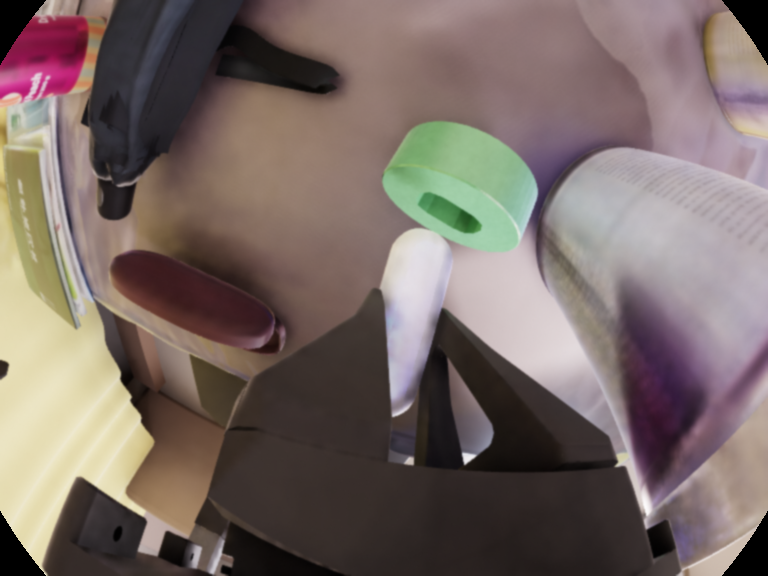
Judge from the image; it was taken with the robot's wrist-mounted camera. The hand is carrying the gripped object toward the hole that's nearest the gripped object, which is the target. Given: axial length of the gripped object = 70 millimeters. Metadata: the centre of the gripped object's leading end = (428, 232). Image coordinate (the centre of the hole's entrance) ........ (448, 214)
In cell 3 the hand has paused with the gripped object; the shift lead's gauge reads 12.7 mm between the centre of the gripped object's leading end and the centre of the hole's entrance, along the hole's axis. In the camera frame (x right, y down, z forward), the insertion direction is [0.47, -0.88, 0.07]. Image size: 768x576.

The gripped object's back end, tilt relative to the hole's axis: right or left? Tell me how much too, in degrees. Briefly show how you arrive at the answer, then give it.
Leading end at (428, 232)
50 mm back along its center line: (392, 363)
If it were straight, that would be at (364, 352)
The difference has a component of 29.4 px right
At about 2.77 px/mm, that's 29.4 / 2.77 = 10.6 mm
Its back end leans asin(10.6 / 50) = 12° that way, so its leading end points left
So: right, 12°

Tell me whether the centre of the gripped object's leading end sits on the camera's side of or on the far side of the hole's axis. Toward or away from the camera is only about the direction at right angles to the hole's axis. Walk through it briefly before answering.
Leading end at (428, 232), hole at (448, 214)
Gap along the axis ≈ 12.7 mm
Pushed straight in, it lands at (442, 204)
Its miss has a component of 5.6 px towards the camera
Scale that way ≈ 0.96 px/mm
Offset = 5.6 / 0.96 = 5.8 mm
So: camera's side

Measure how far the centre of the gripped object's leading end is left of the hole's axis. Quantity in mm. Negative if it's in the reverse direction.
+3.8
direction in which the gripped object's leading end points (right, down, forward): [0.27, -0.96, 0.10]
